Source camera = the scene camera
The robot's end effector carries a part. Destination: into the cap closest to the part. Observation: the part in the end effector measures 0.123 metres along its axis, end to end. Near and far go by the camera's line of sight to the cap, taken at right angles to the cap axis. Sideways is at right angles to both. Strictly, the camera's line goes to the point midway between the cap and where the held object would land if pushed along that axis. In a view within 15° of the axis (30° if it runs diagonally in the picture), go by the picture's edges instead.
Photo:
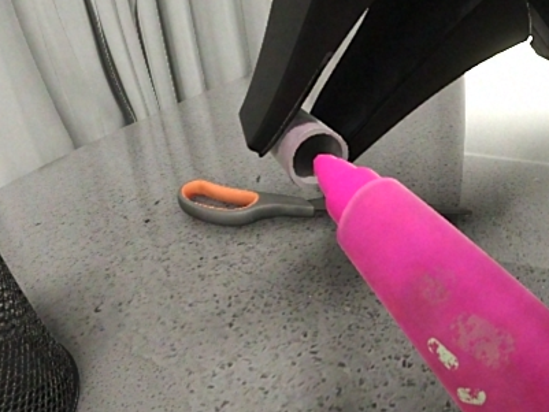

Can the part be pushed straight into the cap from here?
Yes. It's lined up and straight, so slide it straight in.
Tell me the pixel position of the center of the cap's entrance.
(318, 159)
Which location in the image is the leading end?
(318, 159)
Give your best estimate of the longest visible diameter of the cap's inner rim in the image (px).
55 px
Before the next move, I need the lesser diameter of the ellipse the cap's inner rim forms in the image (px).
45 px
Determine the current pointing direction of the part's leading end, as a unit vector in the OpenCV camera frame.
[-0.29, -0.38, 0.88]
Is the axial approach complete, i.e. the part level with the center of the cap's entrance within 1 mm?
Yes
